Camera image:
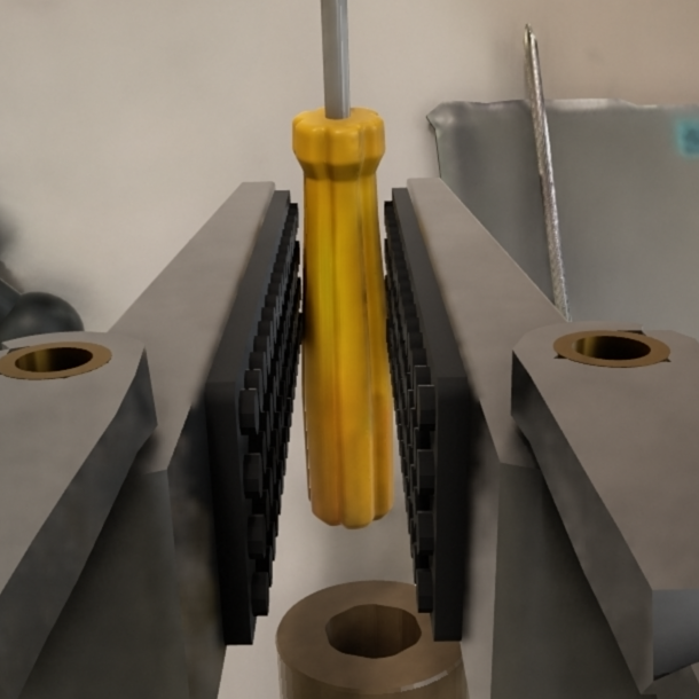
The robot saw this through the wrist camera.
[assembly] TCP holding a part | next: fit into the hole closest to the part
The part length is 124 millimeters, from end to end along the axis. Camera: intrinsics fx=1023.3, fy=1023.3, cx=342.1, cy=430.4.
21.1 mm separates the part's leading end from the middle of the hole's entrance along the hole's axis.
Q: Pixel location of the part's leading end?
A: (351,510)

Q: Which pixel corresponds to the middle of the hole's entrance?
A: (373,630)

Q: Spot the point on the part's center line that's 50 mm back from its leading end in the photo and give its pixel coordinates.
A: (339,182)

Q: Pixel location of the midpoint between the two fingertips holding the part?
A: (342,268)

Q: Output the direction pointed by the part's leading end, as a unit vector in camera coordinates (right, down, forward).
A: [0.03, 0.85, 0.53]

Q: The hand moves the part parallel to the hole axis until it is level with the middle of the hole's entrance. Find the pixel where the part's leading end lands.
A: (355,631)

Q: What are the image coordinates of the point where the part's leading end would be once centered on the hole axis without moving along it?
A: (370,509)

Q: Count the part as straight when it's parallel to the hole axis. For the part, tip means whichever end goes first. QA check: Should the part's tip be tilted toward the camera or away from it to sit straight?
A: The tip should be tilted 9.5° toward the camera.

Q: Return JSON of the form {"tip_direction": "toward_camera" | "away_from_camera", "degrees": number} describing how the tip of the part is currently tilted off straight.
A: {"tip_direction": "away_from_camera", "degrees": 9.5}

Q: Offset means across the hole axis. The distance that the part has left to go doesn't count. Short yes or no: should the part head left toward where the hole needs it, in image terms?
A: No

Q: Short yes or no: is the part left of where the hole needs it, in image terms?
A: Yes
